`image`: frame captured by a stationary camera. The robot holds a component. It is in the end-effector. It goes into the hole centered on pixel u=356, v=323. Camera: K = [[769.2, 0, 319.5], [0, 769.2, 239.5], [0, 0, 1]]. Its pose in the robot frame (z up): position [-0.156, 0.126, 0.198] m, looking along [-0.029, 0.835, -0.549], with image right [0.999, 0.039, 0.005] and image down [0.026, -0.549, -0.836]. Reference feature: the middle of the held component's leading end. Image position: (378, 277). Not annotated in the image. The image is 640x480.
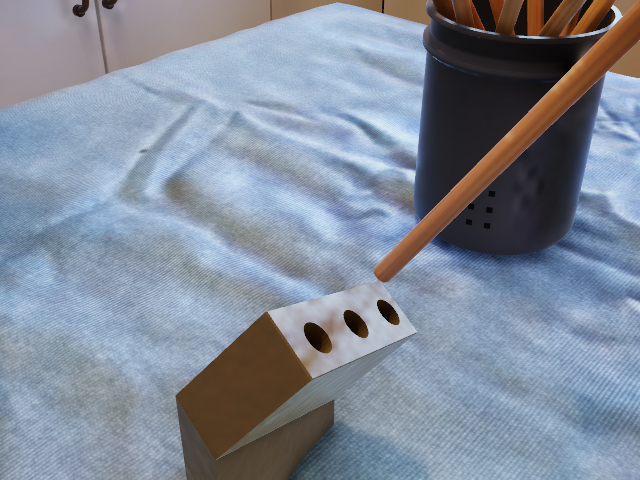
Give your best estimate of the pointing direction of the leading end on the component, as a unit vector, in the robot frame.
[-0.65, -0.15, -0.74]
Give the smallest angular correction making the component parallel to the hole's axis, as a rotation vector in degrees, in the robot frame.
[7, -1, -6]
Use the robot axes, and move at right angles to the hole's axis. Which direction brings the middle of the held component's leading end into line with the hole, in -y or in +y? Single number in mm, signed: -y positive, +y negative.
8.1
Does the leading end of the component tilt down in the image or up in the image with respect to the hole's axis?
down
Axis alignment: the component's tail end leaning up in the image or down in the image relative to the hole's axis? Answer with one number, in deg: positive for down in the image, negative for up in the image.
-4
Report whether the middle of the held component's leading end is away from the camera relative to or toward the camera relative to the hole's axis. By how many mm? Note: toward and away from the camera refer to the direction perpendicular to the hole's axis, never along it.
6.2 mm away
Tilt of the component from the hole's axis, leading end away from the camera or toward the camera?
toward
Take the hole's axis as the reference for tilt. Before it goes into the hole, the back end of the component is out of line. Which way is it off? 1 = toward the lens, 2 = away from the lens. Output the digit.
2
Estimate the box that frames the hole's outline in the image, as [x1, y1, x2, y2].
[343, 309, 368, 338]
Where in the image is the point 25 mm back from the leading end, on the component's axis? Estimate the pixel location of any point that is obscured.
(440, 216)
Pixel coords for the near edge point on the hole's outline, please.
(350, 329)
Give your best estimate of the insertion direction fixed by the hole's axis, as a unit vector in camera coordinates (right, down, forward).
[-0.65, 0.62, 0.44]
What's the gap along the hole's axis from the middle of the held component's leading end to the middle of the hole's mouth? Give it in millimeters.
11.8 mm
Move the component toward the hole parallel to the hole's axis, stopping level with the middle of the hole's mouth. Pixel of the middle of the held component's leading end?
(350, 302)
